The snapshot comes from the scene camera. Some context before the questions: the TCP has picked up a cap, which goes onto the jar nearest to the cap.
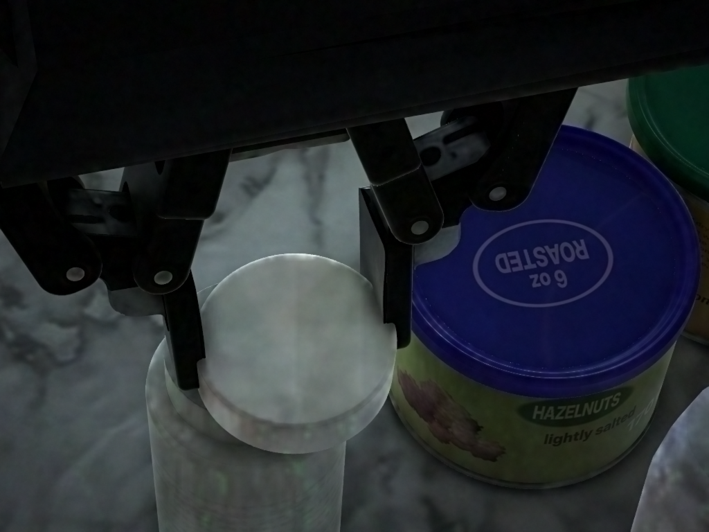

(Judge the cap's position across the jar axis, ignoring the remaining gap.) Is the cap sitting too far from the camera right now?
No
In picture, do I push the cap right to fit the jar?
No
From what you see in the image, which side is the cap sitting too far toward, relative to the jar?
The right
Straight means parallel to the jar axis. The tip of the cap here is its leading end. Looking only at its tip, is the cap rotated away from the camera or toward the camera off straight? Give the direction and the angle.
Away from the camera, 5°
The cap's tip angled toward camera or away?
away
